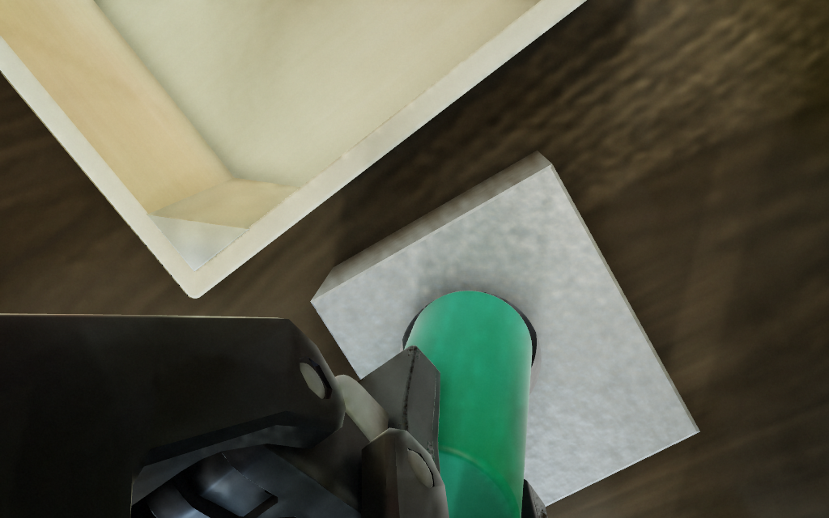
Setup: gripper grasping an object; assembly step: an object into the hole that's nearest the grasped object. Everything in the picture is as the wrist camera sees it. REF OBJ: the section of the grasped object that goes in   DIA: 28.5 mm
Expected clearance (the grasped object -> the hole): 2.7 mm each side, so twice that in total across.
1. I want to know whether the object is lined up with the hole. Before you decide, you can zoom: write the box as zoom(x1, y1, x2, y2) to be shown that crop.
zoom(320, 168, 670, 518)
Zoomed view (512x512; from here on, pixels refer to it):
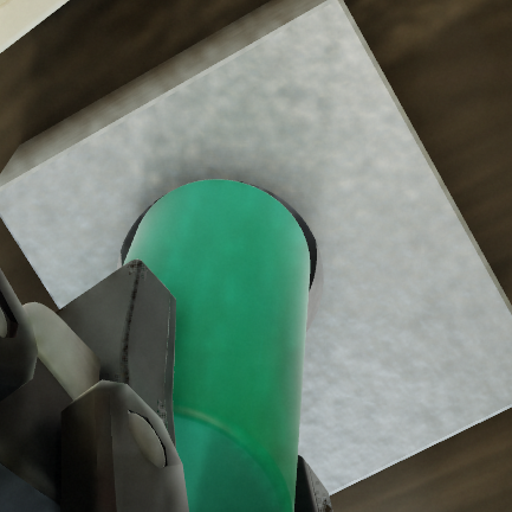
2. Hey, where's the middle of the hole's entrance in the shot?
x=219, y=280
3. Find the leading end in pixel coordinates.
x=220, y=259
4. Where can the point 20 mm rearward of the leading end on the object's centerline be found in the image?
x=204, y=323
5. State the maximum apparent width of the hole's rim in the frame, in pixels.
207
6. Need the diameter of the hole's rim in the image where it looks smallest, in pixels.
196
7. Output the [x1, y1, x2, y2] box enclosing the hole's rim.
[116, 179, 323, 376]
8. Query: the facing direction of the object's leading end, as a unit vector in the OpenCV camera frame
[0.18, -0.35, 0.92]
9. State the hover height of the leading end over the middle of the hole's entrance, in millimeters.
3.2
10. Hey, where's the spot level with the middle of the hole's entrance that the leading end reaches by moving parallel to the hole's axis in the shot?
x=220, y=252
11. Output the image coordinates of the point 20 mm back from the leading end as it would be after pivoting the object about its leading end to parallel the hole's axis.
x=222, y=308
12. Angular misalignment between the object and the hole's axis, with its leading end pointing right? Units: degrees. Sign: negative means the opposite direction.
8
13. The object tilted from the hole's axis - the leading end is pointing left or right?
Right
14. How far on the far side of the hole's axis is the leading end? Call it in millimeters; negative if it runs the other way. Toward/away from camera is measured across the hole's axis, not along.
-4.7
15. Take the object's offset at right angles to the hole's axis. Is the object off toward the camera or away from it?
toward
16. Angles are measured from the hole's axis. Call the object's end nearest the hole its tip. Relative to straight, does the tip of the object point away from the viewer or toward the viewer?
toward
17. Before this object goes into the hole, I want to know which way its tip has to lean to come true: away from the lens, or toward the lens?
Away from the lens
